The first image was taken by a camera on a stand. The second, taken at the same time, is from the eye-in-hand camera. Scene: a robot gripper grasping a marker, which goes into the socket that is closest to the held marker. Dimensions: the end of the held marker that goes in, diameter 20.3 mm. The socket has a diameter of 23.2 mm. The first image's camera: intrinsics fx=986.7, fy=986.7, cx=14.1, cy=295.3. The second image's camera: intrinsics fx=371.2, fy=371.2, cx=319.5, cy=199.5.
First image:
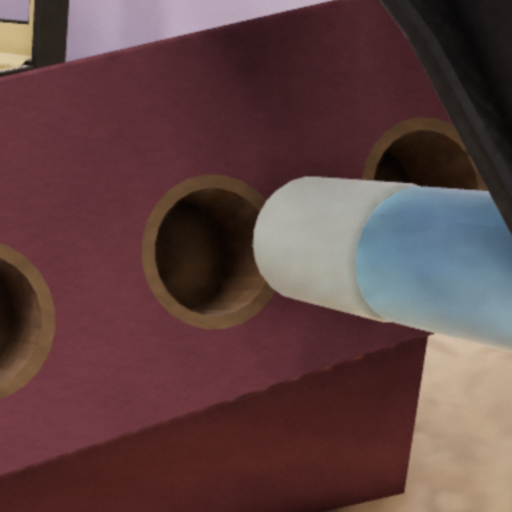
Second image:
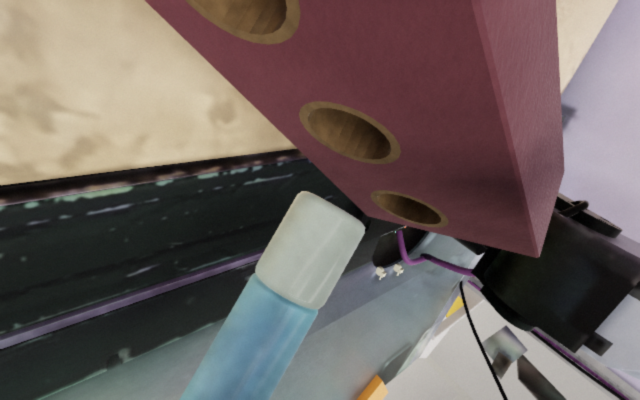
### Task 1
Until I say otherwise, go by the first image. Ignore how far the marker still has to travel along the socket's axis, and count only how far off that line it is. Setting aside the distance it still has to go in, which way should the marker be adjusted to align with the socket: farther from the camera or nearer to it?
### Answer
Nearer
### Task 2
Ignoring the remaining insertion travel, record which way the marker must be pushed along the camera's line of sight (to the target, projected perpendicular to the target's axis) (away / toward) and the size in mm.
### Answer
Toward, 7 mm
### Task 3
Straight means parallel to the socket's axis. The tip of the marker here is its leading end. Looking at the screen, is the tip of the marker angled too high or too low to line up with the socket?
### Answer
Too high
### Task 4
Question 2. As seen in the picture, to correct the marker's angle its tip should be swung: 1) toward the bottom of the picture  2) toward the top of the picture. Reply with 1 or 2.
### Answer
1
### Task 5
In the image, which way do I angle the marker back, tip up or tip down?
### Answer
Tip down
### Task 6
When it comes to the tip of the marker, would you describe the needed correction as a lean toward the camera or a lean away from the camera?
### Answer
Away
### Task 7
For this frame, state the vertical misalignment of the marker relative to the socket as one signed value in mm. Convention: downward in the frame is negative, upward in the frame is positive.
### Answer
+1 mm
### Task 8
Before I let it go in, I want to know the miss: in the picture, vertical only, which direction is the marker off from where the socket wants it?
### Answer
Up
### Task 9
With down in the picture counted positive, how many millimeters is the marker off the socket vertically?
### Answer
-1 mm
